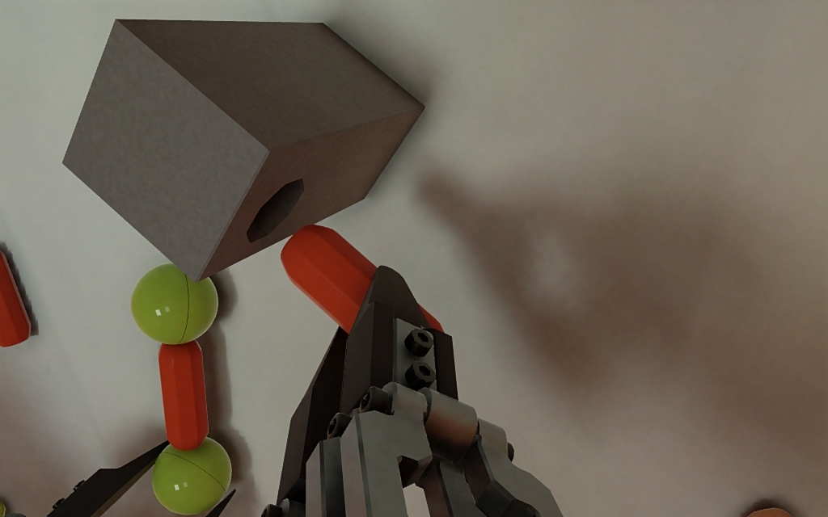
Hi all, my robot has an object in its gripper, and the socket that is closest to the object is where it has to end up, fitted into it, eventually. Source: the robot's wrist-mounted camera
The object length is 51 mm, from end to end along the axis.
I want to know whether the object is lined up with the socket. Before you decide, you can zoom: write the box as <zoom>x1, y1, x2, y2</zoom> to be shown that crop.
<zoom>180, 140, 360, 320</zoom>
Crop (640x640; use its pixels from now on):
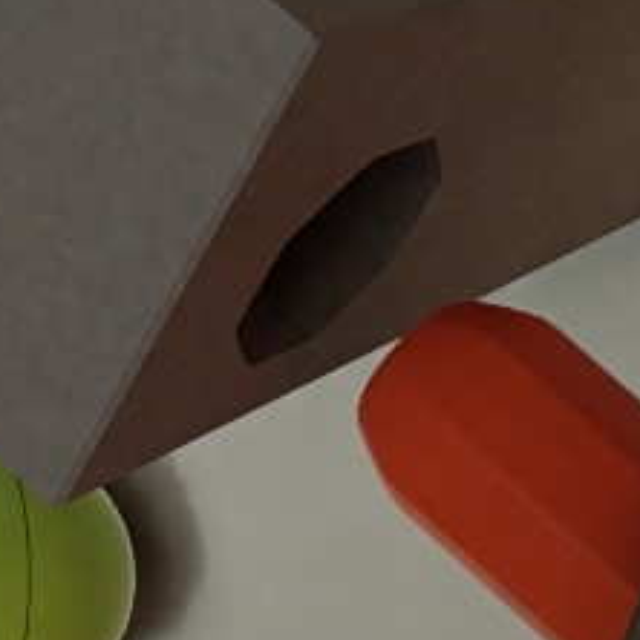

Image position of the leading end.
(412, 360)

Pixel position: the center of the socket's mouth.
(342, 252)

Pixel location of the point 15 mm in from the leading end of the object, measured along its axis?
(553, 485)

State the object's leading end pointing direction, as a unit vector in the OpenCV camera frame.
[-0.75, -0.64, 0.17]

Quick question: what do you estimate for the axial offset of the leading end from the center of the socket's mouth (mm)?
8

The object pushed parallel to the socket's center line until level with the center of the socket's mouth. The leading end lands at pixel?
(336, 293)

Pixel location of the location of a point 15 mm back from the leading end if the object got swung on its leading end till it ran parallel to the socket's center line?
(557, 485)

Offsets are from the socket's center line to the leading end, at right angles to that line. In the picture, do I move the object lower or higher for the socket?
Move it higher in the picture.

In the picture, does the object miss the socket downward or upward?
It misses downward in the picture.

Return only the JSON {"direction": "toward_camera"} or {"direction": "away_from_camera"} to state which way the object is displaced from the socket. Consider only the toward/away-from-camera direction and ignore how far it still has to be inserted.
{"direction": "away_from_camera"}

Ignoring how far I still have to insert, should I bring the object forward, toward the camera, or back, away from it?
I should bring it forward.

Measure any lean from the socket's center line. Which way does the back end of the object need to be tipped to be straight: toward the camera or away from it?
The back end needs to be tipped away from the camera.

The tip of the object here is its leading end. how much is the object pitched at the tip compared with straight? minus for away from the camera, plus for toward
-4°
